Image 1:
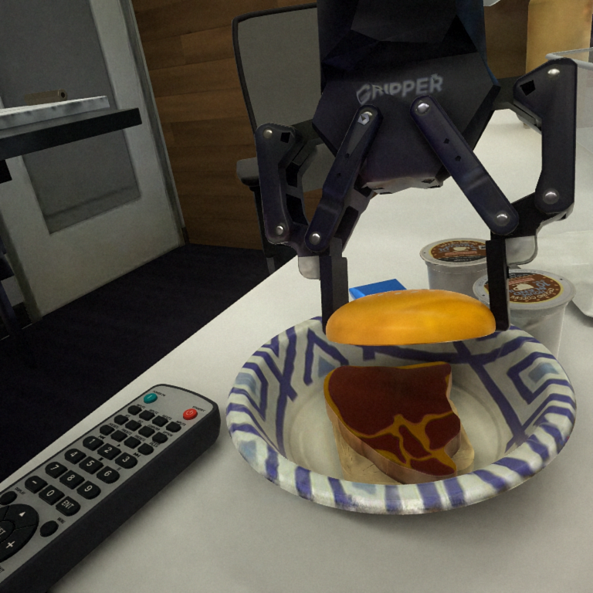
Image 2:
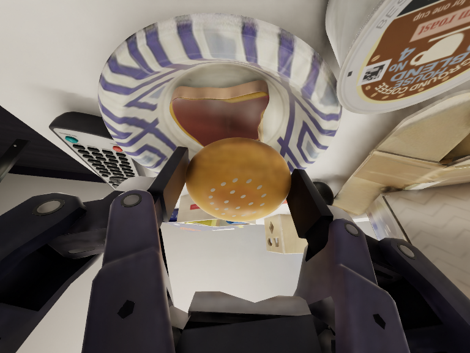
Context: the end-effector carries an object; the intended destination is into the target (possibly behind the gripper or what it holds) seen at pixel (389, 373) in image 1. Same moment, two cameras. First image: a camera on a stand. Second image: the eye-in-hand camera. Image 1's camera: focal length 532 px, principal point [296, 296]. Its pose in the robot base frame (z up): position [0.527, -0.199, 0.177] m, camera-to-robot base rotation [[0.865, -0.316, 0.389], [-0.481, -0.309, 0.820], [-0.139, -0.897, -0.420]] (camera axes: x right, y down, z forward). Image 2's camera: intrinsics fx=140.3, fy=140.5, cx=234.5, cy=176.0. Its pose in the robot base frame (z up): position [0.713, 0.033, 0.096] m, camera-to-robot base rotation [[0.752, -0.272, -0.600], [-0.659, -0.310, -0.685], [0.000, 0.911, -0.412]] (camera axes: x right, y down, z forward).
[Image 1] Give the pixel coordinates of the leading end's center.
[408, 335]

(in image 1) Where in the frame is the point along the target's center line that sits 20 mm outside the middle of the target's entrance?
[386, 335]

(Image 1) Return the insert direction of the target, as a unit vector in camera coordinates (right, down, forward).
[0.14, 0.90, 0.42]

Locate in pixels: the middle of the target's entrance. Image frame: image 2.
[225, 158]

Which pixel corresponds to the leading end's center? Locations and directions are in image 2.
[237, 182]

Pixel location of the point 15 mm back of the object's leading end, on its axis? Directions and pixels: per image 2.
[237, 199]

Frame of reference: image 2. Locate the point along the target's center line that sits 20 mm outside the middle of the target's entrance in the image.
[224, 182]

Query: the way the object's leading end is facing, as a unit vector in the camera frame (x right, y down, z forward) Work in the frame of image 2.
[0.02, -0.67, 0.75]

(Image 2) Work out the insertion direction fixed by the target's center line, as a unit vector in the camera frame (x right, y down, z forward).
[0.00, -0.91, 0.41]

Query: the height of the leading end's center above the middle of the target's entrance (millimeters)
20.0 mm

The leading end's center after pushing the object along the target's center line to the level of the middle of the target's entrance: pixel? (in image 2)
[237, 158]

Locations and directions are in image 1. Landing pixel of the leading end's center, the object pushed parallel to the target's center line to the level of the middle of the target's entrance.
[410, 374]

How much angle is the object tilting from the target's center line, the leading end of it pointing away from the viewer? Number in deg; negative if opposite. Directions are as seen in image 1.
-24

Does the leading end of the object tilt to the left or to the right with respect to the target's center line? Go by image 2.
right

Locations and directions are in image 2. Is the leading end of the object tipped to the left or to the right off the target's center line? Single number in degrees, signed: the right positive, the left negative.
2
